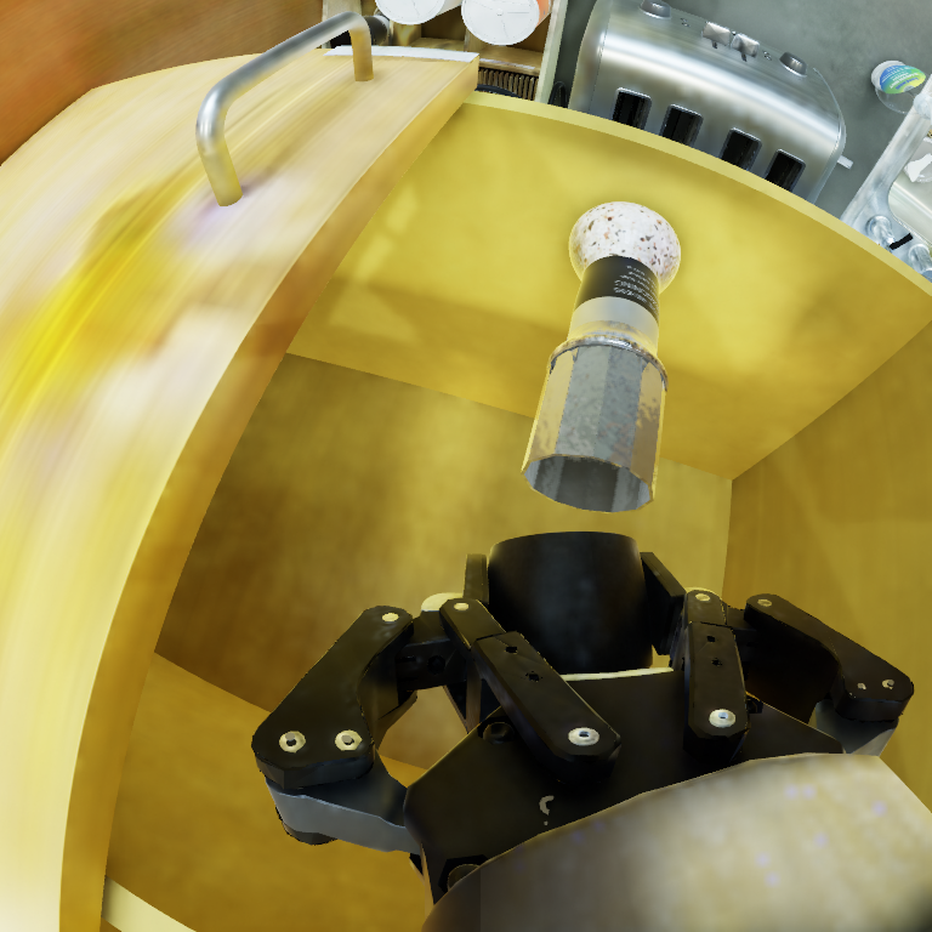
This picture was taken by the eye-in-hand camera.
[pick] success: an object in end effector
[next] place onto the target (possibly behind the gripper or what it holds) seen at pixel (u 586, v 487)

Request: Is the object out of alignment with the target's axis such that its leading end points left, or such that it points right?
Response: Left
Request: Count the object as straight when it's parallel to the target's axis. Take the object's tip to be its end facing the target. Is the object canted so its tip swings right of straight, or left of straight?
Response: Left
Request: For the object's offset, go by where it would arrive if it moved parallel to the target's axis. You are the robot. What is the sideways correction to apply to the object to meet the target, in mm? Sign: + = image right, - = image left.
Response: +3.5 mm
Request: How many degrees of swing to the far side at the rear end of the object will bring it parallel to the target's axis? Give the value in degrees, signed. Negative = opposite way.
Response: -5
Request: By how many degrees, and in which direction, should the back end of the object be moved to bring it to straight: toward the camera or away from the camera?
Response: 5°, toward the camera
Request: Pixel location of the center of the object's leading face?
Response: (564,546)
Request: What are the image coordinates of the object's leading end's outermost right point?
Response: (636,542)
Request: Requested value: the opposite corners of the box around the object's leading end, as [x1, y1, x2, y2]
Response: [490, 530, 637, 558]
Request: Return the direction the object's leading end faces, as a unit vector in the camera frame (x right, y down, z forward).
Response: [0.01, -0.94, 0.35]
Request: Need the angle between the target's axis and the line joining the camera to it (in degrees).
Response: 67
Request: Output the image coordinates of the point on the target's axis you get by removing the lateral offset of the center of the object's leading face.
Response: (573,549)
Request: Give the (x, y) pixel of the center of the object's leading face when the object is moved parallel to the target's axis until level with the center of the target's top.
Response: (577,484)
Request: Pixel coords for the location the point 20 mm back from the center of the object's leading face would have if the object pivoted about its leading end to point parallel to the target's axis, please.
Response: (550,602)
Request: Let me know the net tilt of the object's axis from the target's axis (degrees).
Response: 16
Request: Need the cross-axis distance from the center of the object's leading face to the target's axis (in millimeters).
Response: 3.5
